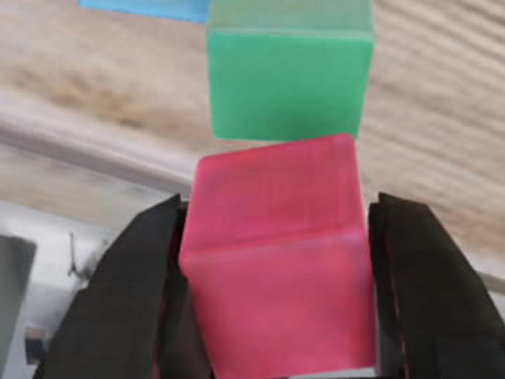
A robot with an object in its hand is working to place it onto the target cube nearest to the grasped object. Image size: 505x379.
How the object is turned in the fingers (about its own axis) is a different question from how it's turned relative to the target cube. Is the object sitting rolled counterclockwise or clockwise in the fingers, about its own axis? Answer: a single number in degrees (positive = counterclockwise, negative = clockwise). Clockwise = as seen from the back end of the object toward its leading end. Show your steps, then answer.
Across its leading end, its midline runs from [211, 218] to [363, 197]
Square in the fingers, that would run from [210, 211] to [363, 204]
So it's rolled about 6° counterclockwise
Final answer: +6

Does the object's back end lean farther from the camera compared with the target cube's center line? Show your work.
If it were straight, the object would be seen about 55° from end-on
It's seen about 36° from end-on
Its back end leans 55 - 36 = 19° closer to the camera, so its leading end points farther from the camera
Final answer: No

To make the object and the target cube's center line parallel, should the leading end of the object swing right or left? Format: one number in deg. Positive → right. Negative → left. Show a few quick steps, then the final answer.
Leading end at [286, 208]
20 mm back along its center line: [285, 276]
If it were straight, that would be at [283, 300]
The difference has a component of 1.5 px right
At about 5.73 px/mm, that's 1.5 / 5.73 = 0.3 mm
Its back end leans asin(0.3 / 20) = 1° that way, so its leading end points left
Final answer: +1

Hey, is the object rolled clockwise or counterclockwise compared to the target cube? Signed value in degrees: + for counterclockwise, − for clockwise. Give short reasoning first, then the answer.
Across its leading end, its midline runs from [211, 218] to [363, 197]
Matched to the target cube, that would run from [209, 205] to [363, 210]
So it's rolled about 12° counterclockwise
Final answer: +12

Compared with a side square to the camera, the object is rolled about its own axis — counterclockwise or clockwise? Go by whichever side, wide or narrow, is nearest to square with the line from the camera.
Counterclockwise

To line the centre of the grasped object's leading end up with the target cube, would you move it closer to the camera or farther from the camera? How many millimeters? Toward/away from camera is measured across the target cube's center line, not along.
18.1 mm closer
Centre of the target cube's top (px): [287, 93]
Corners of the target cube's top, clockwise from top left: [203, 30], [378, 35], [359, 147], [210, 142]
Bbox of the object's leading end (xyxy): [193, 128, 372, 276]
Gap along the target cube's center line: 13.1 mm
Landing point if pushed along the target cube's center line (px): [287, 155]
